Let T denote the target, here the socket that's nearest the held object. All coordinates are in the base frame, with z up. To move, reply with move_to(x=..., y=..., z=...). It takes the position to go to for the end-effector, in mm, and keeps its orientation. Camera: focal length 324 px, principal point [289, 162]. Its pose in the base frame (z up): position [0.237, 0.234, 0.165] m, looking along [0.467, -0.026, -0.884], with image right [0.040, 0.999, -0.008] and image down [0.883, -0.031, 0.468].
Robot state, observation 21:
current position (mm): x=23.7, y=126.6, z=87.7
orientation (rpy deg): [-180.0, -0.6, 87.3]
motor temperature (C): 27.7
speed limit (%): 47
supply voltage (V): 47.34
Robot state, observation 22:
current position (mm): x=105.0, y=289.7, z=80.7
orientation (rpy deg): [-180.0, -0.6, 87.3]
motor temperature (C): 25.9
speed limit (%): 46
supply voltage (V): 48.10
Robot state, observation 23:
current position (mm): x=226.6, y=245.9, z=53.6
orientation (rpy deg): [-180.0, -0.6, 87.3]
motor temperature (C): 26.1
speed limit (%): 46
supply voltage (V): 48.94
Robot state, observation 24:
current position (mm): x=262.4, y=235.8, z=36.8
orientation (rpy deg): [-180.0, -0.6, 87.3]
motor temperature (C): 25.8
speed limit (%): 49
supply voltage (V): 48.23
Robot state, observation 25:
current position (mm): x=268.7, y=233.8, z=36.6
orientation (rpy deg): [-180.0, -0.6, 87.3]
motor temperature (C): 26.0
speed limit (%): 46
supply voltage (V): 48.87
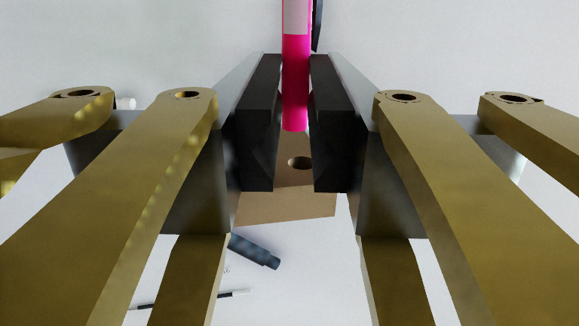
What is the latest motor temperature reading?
26.0 C

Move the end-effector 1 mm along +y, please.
move_to(x=268.7, y=234.8, z=36.6)

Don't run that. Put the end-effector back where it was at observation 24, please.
move_to(x=262.4, y=235.8, z=36.8)
